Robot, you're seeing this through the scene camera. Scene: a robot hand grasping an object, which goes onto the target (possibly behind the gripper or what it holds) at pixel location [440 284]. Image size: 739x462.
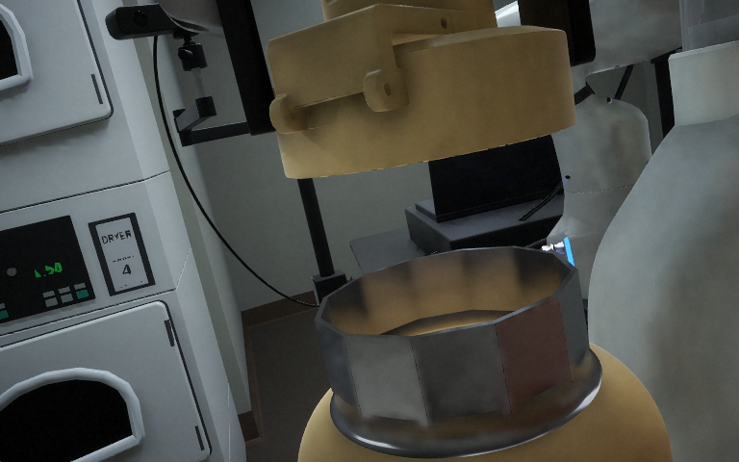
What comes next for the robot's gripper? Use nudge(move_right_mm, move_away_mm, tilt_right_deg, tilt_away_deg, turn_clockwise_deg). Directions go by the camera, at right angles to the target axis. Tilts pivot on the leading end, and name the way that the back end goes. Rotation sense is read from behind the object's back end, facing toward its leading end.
nudge(-3.2, -5.8, -2, 0, 0)
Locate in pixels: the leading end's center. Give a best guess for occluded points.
[426, 148]
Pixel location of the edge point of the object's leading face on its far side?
[424, 141]
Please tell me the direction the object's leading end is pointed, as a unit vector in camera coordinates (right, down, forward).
[0.19, 0.96, 0.19]
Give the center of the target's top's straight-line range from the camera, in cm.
14.3 cm
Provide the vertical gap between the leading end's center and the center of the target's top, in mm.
32.4
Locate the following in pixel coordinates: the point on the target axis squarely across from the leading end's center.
[413, 153]
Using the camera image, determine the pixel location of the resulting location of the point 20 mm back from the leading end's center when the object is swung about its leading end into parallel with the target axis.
[410, 65]
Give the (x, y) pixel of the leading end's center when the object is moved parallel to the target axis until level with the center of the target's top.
[451, 275]
